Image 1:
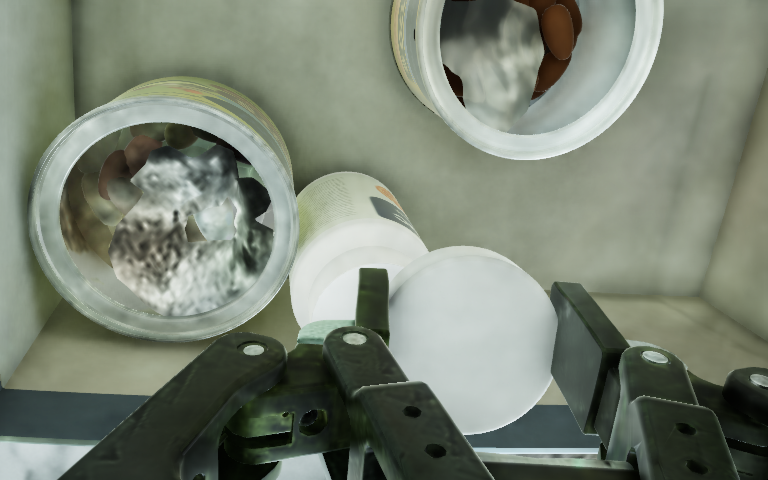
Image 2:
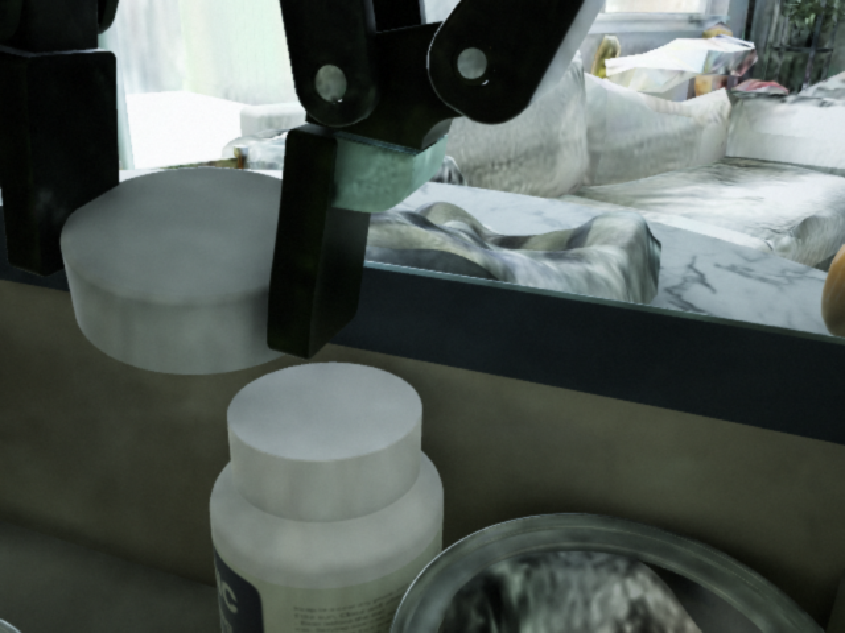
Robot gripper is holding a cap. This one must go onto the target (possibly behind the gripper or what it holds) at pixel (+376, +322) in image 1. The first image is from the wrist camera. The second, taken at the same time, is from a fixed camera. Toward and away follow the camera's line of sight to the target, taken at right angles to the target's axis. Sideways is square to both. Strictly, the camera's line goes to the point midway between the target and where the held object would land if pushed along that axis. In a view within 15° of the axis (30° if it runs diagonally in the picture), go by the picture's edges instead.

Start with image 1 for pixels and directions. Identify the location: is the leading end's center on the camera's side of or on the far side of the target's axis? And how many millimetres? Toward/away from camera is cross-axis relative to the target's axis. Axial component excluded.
2.6 mm to the camera's side
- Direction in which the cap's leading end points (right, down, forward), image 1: [-0.04, -0.15, 0.99]

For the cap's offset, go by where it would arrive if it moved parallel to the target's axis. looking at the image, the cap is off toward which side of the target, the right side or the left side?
the right side

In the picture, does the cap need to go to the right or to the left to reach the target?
It needs to go to the left.
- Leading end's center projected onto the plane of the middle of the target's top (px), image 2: (221, 418)
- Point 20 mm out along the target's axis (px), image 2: (323, 319)
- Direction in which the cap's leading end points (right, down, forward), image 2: [-0.10, 0.80, 0.60]

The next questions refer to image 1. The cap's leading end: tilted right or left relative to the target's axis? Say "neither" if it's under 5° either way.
neither
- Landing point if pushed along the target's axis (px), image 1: (435, 288)
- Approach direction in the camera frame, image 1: [-0.17, -0.35, 0.92]
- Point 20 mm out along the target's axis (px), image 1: (387, 355)
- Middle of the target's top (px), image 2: (325, 405)
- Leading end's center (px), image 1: (459, 329)

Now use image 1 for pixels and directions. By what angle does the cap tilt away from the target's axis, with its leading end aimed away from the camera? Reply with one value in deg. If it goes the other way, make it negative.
14

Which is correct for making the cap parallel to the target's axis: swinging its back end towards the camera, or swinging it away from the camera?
Away
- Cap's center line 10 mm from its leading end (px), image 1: (465, 341)
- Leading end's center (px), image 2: (209, 294)

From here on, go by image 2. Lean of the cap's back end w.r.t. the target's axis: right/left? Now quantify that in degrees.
2° right
